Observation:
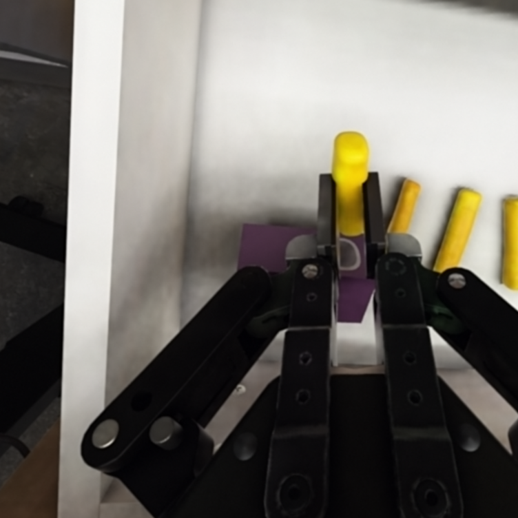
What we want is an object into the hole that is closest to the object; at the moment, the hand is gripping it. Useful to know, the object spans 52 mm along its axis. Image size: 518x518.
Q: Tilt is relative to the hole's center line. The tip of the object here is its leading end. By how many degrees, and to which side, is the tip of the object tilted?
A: 9° to the right
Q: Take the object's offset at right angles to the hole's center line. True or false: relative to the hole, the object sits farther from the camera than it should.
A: True
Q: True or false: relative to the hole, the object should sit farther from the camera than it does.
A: False
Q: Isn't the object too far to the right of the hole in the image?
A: Yes
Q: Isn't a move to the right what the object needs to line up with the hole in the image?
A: No
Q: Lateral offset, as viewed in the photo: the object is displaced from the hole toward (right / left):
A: Right
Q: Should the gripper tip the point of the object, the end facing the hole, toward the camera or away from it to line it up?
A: Toward the camera
